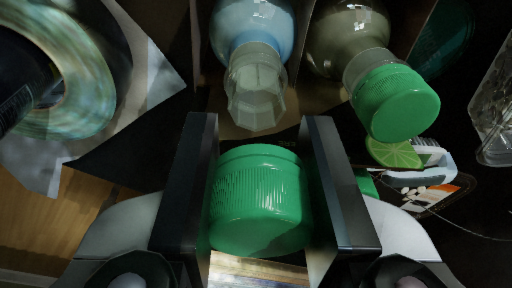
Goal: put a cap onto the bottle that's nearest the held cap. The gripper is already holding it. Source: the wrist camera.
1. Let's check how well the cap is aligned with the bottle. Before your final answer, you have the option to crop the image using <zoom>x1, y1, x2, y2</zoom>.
<zoom>170, 68, 390, 288</zoom>
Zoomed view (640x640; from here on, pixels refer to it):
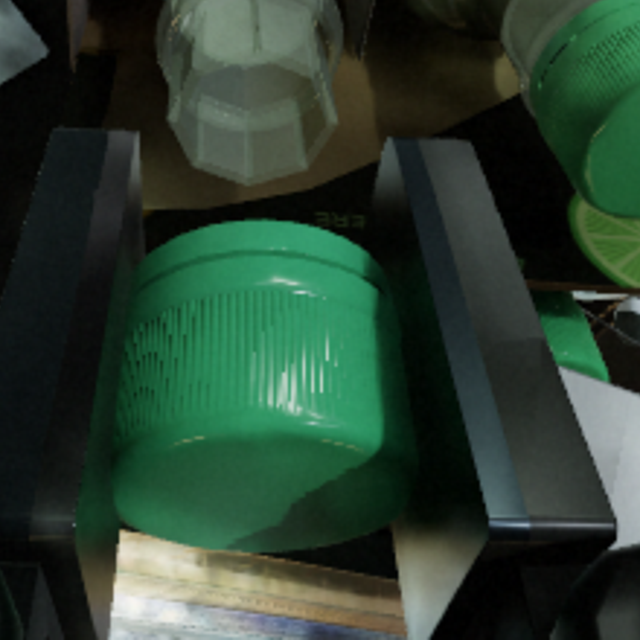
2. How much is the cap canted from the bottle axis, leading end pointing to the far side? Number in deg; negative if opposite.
-4
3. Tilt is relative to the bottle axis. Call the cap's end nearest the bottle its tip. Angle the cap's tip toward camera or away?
away
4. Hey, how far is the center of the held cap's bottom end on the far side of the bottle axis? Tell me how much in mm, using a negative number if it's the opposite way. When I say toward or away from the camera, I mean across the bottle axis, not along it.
0
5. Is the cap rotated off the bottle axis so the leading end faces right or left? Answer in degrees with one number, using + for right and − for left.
1
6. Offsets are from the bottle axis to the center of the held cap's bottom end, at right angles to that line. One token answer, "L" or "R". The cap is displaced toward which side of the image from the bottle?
L
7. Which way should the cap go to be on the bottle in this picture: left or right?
right
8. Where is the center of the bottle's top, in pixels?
(253, 121)
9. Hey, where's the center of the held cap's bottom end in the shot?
(256, 307)
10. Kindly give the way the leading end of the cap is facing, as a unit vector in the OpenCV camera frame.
[-0.01, -0.74, 0.67]
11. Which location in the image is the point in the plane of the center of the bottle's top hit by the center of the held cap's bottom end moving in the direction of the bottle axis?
(248, 123)
